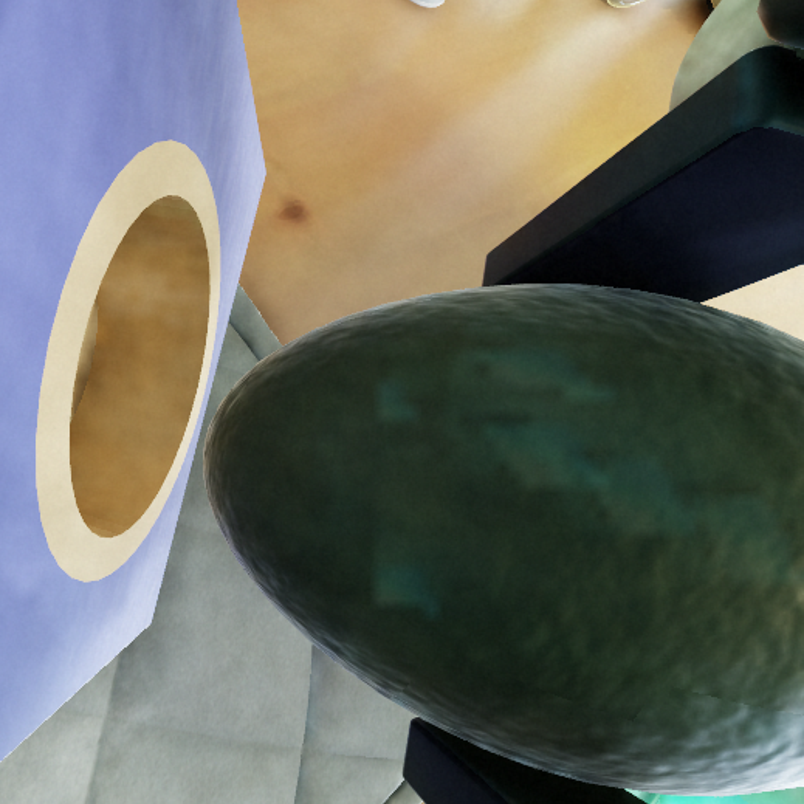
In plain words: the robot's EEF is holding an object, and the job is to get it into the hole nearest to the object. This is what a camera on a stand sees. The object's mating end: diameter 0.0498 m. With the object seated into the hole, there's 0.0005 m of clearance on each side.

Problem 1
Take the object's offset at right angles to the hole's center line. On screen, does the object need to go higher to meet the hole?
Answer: Yes
